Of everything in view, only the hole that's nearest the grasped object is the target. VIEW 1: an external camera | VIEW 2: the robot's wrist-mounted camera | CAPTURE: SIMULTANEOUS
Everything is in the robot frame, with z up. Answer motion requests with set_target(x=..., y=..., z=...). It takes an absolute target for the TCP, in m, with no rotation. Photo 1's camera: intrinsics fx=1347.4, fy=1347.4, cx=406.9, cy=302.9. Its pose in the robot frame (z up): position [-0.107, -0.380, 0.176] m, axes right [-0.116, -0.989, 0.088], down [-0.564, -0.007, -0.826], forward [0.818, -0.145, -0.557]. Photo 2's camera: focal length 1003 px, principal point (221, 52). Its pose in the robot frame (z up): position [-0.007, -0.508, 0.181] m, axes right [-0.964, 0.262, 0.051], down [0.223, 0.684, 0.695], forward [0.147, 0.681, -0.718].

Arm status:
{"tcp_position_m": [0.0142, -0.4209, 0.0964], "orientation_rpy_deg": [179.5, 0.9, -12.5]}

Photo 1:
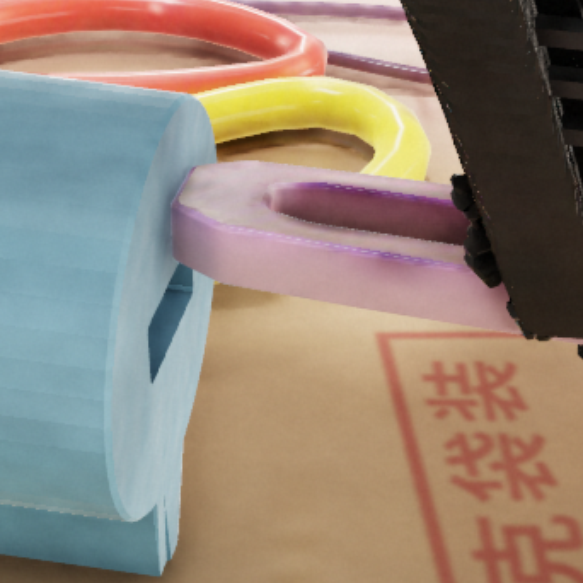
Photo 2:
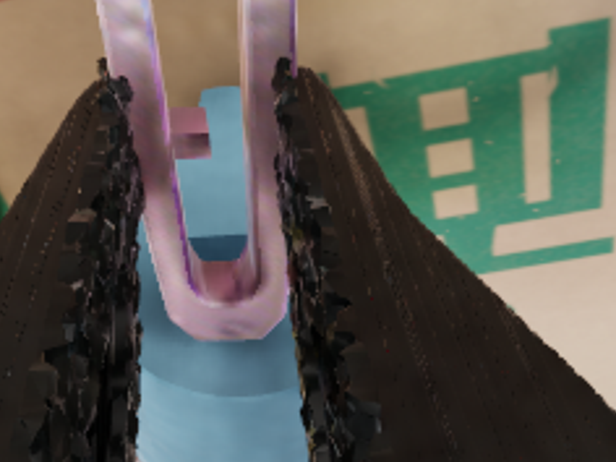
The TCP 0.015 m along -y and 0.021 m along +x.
set_target(x=0.0352, y=-0.4359, z=0.0964)
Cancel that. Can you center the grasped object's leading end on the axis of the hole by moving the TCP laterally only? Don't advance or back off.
set_target(x=0.0118, y=-0.4203, z=0.0850)
